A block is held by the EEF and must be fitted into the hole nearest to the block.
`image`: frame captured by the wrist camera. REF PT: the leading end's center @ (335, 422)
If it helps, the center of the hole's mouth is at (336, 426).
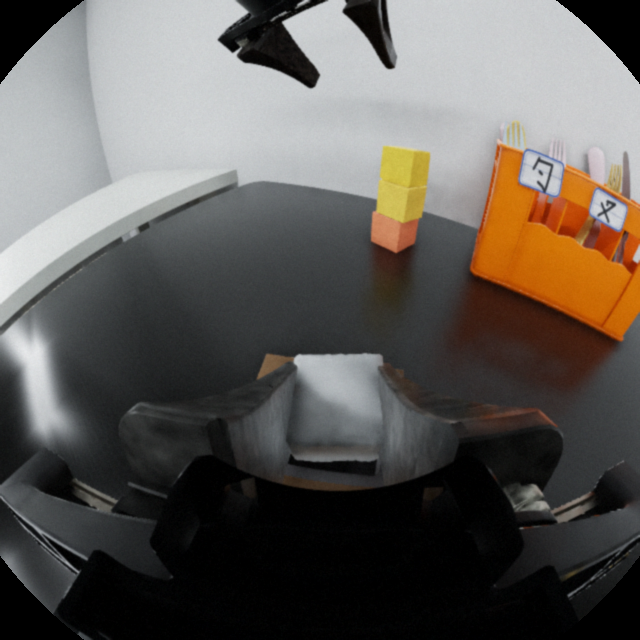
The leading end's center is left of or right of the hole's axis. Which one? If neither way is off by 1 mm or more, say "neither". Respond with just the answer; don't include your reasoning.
neither

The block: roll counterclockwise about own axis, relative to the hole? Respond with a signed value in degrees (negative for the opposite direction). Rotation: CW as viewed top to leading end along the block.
8

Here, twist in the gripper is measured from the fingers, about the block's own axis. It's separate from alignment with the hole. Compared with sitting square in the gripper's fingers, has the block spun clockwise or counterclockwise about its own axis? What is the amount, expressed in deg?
0°

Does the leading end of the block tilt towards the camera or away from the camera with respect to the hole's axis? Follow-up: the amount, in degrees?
6° away

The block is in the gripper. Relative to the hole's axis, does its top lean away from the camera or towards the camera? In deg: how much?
6° towards

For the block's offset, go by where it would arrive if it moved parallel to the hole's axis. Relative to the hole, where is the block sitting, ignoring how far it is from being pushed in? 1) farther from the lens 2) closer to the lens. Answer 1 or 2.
1

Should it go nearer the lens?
Yes
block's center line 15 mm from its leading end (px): (335, 409)
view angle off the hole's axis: 24°
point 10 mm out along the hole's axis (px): (336, 415)
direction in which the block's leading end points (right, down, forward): [0.05, 0.65, 0.76]
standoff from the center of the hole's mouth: 2 mm
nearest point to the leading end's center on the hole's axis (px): (336, 424)
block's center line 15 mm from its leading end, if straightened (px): (336, 405)
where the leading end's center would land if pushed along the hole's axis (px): (335, 424)
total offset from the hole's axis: 1 mm
